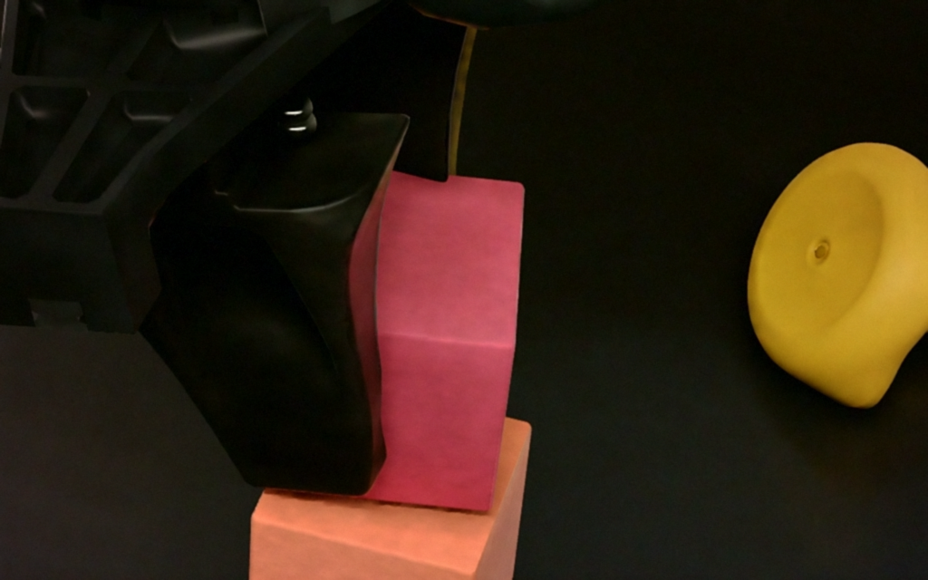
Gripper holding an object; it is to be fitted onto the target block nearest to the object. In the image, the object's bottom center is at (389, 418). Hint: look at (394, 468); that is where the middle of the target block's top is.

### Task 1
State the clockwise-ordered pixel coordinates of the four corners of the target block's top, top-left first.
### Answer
(318, 367), (534, 420), (476, 575), (248, 517)

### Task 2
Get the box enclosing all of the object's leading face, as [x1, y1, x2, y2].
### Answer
[262, 327, 509, 514]

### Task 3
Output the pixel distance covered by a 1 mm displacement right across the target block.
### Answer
6.5

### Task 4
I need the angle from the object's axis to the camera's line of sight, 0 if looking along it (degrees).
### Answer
46°

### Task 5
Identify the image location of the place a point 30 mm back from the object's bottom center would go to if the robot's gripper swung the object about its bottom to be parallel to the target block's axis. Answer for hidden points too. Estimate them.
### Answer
(400, 273)

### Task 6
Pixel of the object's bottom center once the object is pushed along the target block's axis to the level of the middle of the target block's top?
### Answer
(388, 430)

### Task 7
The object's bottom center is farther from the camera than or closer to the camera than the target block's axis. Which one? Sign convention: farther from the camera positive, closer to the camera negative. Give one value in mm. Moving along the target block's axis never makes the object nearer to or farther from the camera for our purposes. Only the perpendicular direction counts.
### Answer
8.2

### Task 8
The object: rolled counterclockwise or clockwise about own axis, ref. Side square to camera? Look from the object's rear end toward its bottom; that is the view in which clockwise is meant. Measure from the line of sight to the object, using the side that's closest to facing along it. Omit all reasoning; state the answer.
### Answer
clockwise

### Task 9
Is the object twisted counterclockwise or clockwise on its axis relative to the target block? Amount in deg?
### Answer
counterclockwise, 11°

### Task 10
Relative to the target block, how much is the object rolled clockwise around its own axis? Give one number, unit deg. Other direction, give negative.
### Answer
-11

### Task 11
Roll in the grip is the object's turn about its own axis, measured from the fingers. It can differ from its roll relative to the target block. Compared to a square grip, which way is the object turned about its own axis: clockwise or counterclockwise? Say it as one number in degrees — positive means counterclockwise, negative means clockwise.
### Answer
11
